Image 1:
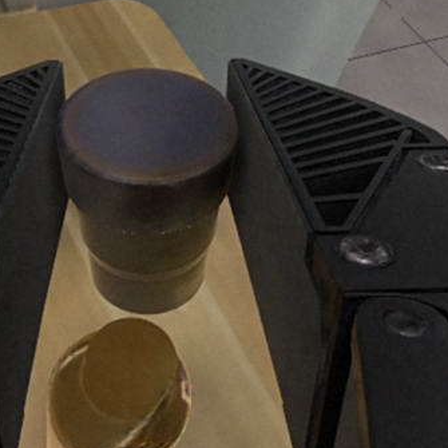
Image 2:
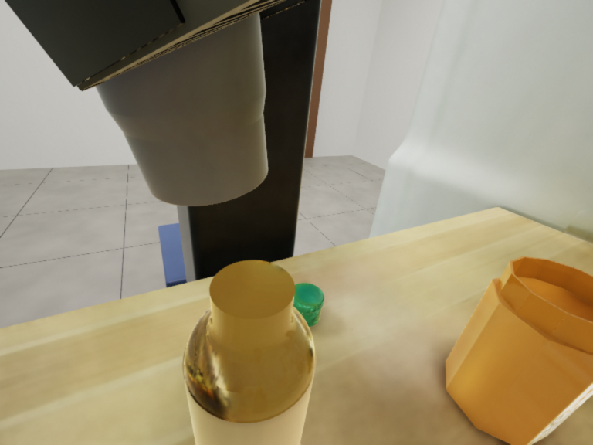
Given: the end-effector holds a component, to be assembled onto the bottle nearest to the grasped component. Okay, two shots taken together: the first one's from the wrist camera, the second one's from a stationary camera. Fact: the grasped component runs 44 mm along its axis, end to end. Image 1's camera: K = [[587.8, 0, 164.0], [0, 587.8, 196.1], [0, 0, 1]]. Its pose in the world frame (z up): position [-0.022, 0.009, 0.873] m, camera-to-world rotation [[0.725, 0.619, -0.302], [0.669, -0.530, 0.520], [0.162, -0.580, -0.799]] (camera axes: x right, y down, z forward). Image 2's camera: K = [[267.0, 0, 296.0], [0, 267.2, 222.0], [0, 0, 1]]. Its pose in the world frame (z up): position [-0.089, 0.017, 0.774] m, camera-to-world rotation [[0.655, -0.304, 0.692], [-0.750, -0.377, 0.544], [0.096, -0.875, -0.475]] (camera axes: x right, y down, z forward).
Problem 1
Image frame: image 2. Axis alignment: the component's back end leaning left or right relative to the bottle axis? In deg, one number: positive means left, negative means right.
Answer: 9

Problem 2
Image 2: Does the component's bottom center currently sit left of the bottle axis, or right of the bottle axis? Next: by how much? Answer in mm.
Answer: 10 mm left

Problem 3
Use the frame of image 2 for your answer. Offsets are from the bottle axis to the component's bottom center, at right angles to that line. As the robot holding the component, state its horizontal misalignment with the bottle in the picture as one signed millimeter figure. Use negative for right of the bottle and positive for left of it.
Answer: +10 mm

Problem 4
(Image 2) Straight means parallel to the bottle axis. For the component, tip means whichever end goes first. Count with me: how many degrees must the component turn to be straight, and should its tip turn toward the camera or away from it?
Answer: 7 degrees, toward the camera.

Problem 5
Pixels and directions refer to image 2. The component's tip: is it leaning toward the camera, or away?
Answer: away
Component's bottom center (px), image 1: (148, 266)
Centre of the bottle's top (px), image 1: (131, 360)
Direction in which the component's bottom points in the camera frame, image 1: [-0.01, 0.68, 0.73]
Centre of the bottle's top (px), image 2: (253, 285)
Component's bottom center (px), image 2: (211, 174)
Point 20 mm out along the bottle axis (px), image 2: (254, 226)
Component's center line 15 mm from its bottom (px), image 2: (194, 106)
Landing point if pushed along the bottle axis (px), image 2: (217, 284)
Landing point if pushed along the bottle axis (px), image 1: (131, 324)

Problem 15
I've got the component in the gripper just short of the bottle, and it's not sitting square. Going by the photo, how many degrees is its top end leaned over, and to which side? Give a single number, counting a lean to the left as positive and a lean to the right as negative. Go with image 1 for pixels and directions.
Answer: 10°
